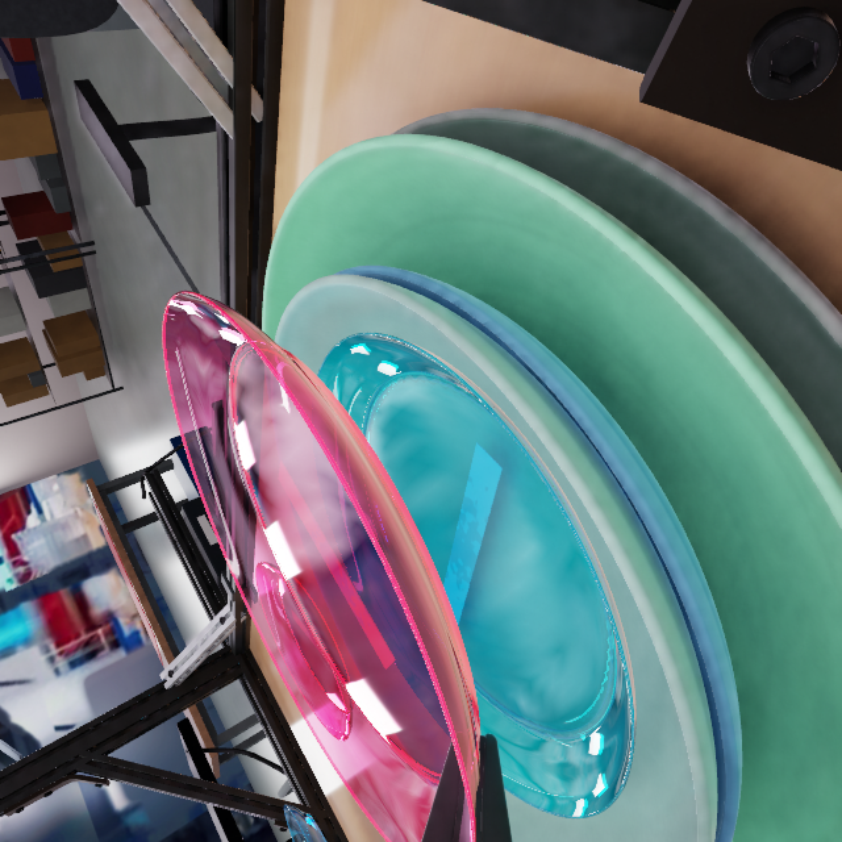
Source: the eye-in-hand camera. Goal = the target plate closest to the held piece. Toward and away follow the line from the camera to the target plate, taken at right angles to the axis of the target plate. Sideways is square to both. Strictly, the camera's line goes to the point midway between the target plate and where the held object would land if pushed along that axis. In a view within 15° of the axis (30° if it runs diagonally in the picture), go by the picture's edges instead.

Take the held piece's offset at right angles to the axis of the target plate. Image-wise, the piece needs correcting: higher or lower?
Lower
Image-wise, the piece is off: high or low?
High
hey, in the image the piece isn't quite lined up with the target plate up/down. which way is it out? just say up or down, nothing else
up
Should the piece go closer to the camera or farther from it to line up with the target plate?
Farther
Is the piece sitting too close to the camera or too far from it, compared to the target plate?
Too close
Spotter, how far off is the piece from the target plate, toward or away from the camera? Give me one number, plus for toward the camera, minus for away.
+17.8 mm
